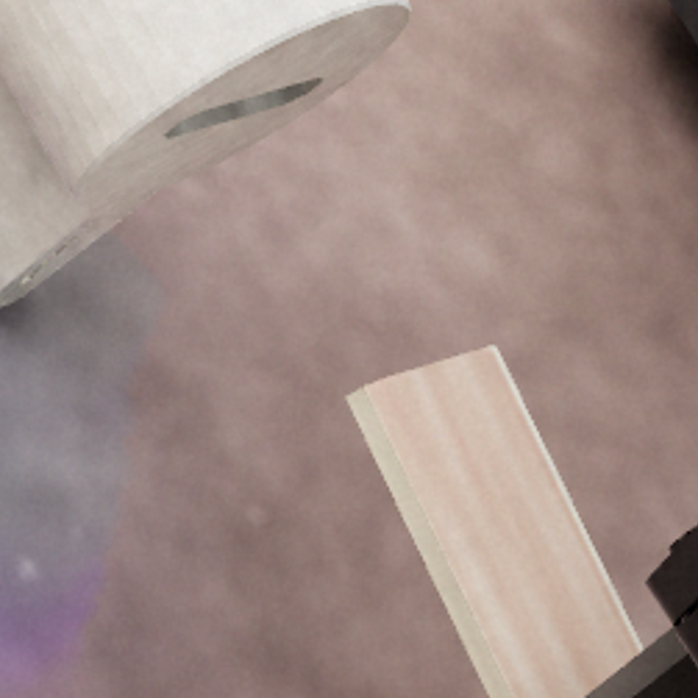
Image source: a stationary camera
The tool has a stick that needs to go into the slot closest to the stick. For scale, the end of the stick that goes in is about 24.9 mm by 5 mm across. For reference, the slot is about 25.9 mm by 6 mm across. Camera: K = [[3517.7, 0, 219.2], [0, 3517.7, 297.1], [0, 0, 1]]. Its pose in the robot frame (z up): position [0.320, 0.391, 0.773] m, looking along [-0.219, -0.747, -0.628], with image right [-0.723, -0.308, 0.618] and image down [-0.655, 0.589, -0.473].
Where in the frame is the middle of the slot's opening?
(245, 107)
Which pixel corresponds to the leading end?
(422, 370)
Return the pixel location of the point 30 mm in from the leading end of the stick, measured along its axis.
(544, 623)
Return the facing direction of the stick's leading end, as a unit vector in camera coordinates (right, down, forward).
[-0.42, -0.89, 0.16]
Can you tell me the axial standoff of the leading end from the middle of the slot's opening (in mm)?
36 mm
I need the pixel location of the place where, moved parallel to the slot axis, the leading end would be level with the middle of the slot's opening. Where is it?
(258, 90)
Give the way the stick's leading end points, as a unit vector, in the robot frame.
[0.86, -0.51, 0.06]
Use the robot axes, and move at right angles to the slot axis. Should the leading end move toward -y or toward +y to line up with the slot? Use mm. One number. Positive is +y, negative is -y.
-2
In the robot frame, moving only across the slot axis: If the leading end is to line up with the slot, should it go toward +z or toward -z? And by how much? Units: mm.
-z, 4 mm
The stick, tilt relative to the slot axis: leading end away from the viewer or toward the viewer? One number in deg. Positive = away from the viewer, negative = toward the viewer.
0
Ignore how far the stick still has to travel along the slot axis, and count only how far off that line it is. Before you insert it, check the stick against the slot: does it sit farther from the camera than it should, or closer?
Closer
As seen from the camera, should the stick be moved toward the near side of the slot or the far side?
far
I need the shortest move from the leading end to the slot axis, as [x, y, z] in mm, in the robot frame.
[-0.9, -1.6, -4.2]
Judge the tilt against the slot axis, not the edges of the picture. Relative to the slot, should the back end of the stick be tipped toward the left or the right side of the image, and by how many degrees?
Toward the right side, 5 degrees
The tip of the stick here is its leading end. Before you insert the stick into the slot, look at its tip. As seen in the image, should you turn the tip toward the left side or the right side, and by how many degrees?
The left side, 5 degrees
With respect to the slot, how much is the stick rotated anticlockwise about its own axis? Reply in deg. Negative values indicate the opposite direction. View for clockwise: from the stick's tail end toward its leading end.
-2
